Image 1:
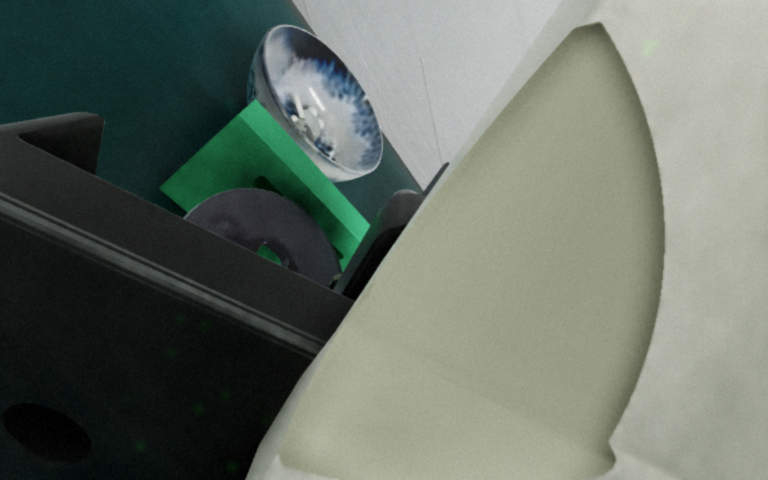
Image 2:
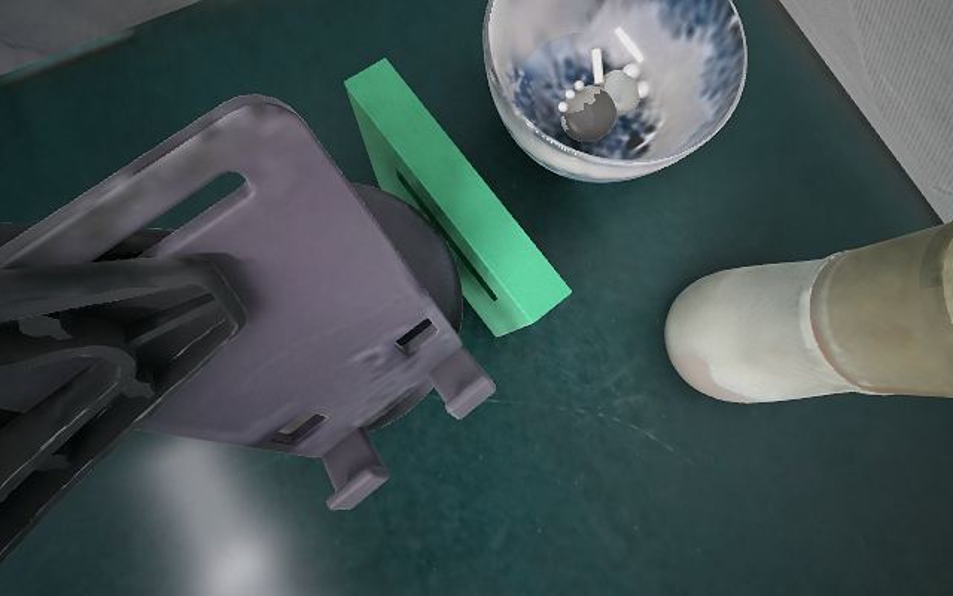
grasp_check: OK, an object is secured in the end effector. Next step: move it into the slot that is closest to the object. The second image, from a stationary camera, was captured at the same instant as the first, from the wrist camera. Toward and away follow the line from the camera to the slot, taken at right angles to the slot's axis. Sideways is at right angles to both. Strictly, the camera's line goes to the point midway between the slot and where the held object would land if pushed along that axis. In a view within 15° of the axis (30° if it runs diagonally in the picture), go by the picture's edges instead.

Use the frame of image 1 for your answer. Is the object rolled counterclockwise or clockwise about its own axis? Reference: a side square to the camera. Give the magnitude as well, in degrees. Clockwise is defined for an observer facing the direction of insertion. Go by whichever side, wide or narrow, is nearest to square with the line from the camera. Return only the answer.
clockwise, 24°

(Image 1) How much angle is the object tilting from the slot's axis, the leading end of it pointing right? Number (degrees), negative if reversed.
1

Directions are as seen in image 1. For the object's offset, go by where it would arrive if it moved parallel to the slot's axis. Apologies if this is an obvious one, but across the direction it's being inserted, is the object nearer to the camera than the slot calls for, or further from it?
nearer

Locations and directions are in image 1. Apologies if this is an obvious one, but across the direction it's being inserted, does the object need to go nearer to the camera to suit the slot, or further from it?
further

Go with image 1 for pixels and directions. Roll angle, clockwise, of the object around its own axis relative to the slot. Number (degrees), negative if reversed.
1

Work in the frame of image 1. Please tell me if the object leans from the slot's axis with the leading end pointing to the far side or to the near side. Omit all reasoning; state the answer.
near side

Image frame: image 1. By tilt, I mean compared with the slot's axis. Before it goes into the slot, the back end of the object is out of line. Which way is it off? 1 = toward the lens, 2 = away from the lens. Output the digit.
2
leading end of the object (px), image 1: (309, 218)
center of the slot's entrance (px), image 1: (300, 222)
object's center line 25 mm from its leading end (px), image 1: (289, 253)
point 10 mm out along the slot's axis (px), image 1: (293, 234)
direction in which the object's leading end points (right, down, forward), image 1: [0.23, -0.68, 0.70]
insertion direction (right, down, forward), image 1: [0.18, -0.65, 0.74]
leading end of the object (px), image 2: (437, 231)
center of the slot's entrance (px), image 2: (445, 235)
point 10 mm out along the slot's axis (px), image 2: (423, 250)
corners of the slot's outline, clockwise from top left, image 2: (394, 165), (498, 298), (494, 302), (397, 177)
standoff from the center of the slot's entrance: 3.2 mm
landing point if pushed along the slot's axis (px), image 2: (445, 226)
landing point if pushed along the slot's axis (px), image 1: (311, 215)

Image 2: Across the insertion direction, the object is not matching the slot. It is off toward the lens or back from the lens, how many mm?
Toward the lens, 8.3 mm.

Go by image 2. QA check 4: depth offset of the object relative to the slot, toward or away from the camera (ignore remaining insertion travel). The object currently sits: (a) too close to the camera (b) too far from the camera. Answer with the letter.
a
